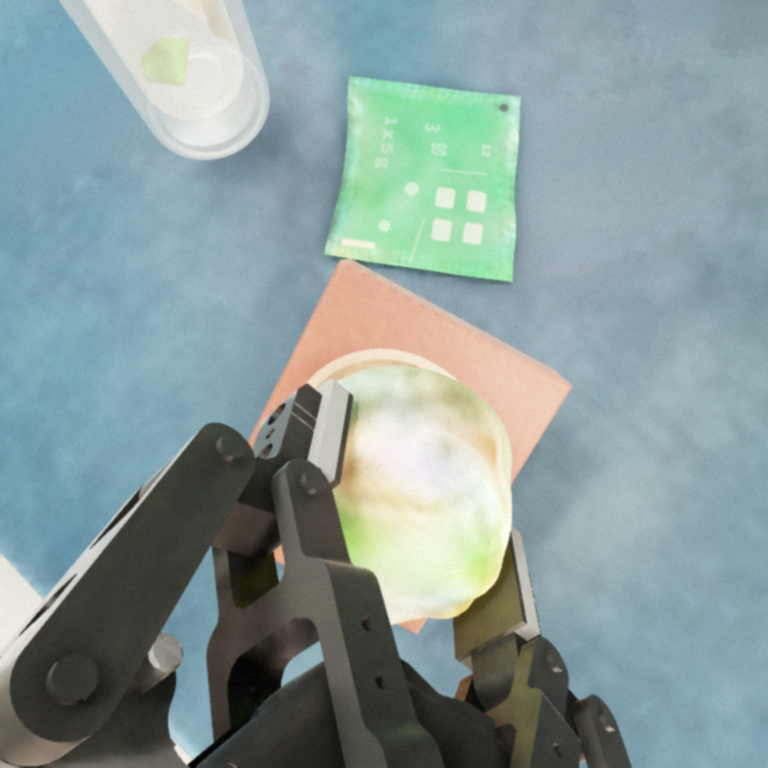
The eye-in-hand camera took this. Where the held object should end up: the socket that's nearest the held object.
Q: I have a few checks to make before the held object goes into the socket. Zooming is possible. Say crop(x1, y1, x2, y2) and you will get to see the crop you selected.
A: crop(160, 230, 620, 690)
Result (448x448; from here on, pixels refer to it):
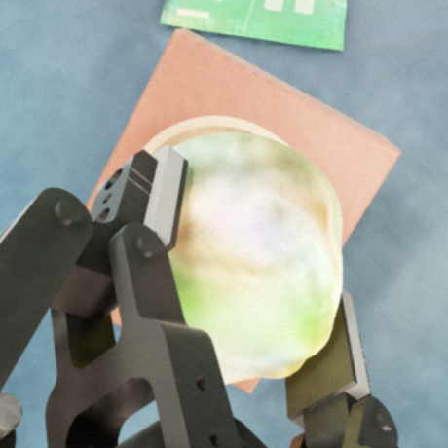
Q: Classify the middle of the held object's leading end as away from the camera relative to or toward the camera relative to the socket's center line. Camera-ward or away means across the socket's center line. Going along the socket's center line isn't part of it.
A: Toward
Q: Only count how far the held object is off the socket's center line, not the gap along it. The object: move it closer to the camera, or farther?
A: Farther
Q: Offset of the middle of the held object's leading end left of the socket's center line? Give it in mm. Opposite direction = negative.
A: -6.0
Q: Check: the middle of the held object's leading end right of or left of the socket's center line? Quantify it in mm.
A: Right, 6.0 mm
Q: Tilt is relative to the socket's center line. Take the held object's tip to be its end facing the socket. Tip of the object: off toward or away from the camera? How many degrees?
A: Toward, 23°
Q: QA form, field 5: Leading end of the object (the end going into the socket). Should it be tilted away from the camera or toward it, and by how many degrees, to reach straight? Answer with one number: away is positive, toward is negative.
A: 23°
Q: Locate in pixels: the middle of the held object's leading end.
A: (237, 210)
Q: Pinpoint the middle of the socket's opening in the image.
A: (219, 211)
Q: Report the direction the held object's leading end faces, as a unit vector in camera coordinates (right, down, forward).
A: [0.09, -0.57, 0.82]
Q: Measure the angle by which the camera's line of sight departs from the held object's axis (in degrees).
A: 41°
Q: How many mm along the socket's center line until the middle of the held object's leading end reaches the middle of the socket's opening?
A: 34.1 mm
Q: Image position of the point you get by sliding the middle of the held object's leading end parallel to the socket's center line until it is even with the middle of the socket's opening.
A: (240, 181)
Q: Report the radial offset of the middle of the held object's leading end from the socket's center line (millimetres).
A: 13.8 mm
